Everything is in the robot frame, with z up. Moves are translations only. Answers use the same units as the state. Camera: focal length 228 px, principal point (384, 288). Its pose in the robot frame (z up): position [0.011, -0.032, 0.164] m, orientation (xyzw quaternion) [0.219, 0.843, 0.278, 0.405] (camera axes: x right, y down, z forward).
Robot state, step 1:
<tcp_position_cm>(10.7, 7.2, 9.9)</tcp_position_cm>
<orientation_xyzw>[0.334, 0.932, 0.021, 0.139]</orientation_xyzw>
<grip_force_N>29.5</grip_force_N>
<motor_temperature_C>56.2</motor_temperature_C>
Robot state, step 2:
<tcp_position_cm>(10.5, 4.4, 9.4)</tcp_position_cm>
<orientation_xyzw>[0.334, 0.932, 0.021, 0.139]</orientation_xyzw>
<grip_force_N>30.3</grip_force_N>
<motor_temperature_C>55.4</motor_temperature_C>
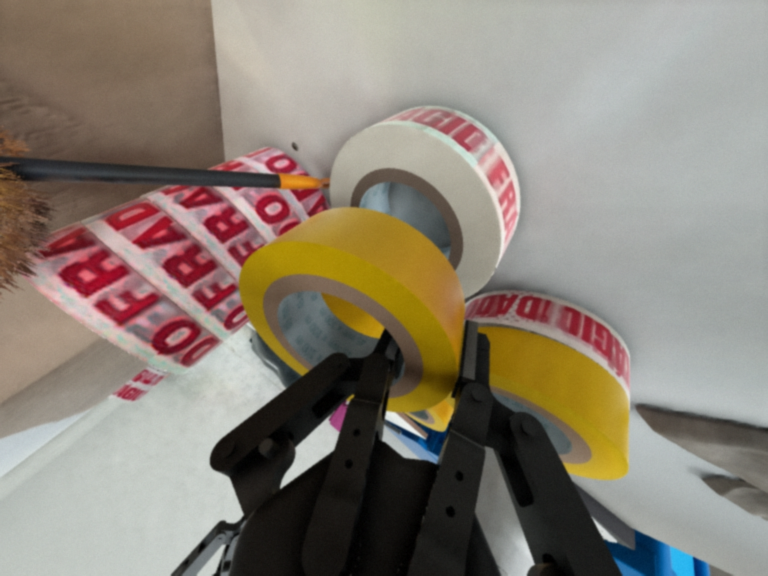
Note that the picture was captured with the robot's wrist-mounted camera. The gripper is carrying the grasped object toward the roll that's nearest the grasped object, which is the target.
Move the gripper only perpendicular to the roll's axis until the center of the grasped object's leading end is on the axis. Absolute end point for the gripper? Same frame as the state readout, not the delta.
(9.5, 2.6, 9.4)
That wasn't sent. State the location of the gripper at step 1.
(10.7, 7.2, 9.9)
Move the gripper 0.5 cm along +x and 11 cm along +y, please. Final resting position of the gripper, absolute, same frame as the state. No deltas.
(11.0, 15.4, 9.4)
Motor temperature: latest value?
55.4 C
